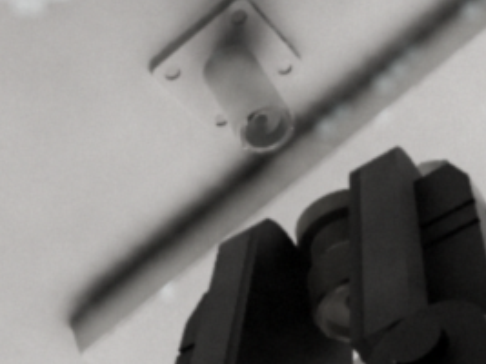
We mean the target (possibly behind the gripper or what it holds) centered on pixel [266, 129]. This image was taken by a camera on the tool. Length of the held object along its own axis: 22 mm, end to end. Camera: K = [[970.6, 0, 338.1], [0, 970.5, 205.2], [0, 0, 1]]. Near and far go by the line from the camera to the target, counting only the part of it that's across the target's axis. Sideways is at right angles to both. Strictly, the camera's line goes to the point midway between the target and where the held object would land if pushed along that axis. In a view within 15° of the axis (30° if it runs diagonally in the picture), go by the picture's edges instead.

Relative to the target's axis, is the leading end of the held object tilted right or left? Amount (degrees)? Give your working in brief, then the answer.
Leading end at (349, 225)
10 mm back along its center line: (360, 280)
If it were straight, that would be at (380, 274)
The difference has a component of 20.5 px left
At about 7.77 px/mm, that's 20.5 / 7.77 = 2.6 mm
Its tail end leans asin(2.6 / 10) = 15° that way, so its leading end points right
So: Right, 15°
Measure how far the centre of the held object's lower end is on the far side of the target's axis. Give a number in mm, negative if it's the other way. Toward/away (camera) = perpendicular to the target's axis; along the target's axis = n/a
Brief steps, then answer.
Leading end at (349, 225), target at (266, 129)
Gap along the axis ≈ 13.2 mm
Pushed straight on, it lands at (311, 166)
Its miss has a component of 55.8 px away from the camera
Scale that way ≈ 5.15 px/mm
Offset = 55.8 / 5.15 = 10.8 mm
So: 10.8
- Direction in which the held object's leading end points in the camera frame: [-0.14, -0.71, 0.69]
